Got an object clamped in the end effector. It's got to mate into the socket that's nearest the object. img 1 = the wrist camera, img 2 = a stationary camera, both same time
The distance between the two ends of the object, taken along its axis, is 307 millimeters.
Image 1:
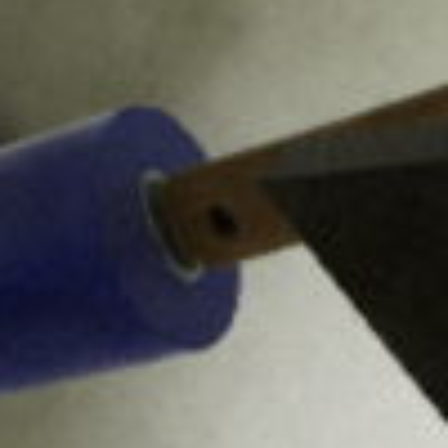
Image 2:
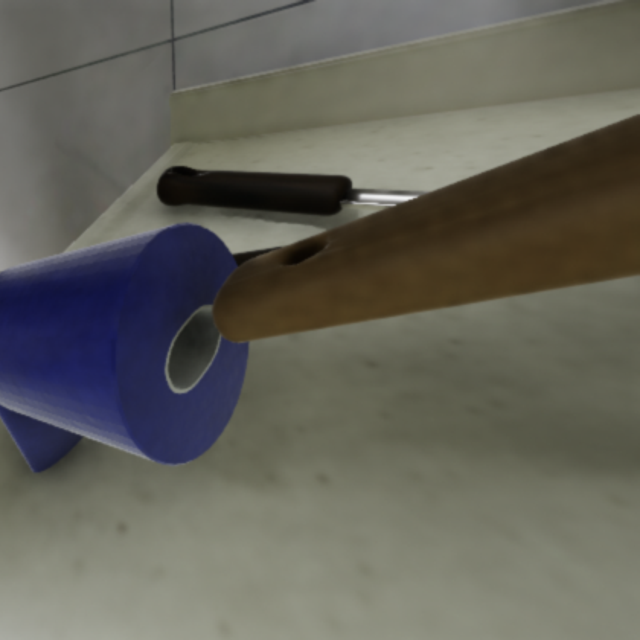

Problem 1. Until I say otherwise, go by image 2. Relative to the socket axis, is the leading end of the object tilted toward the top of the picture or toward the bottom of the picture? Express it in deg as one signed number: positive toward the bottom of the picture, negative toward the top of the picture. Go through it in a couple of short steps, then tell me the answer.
Leading end at (225, 305)
30 mm back along its center line: (457, 240)
If it were straight, that would be at (460, 293)
The difference has a component of 52.4 px toward the top of the picture
At about 8.27 px/mm, that's 52.4 / 8.27 = 6.3 mm
Its back end leans asin(6.3 / 30) = 12° that way, so its leading end points toward the bottom of the picture
So: 12

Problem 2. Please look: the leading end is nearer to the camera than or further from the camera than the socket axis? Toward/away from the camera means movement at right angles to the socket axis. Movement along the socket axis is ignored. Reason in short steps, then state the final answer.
Image 2: leading end at (225, 305), socket at (196, 348)
Image 1: leading end at (180, 225), socket at (172, 226)
Let g be the gap along the axis, d the offset away from image 2's camera, and s the offset downward in image 2
s ≈ -8.8 mm
In image 2 it looks 4.6 mm out along the axis: 0.86 g + 0.5 d + 0.03 s = 4.6
In image 1 it looks 0.3 mm across the axis (down is positive): -0.96 d + 0.29 s = 0.3
Solving: g = 7.4 mm, d = -3.0 mm
So: nearer

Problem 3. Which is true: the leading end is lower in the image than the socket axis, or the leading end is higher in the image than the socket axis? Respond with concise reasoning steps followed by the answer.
Leading end at (225, 305), socket at (196, 348)
Gap along the axis ≈ 7.3 mm
Pushed straight in, it lands at (190, 306)
Its miss has a component of 41.4 px toward the top of the picture
Scale that way ≈ 4.72 px/mm
Offset = 41.4 / 4.72 = 8.8 mm
So: higher

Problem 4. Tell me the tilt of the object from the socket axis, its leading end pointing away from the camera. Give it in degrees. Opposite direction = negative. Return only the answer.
3

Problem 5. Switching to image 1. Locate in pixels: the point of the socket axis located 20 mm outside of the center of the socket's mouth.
(256, 201)

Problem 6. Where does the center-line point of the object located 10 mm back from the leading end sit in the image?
(217, 214)

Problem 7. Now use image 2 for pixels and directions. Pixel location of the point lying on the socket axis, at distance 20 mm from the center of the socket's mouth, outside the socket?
(303, 353)

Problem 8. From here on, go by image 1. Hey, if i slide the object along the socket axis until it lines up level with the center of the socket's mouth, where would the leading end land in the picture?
(150, 234)
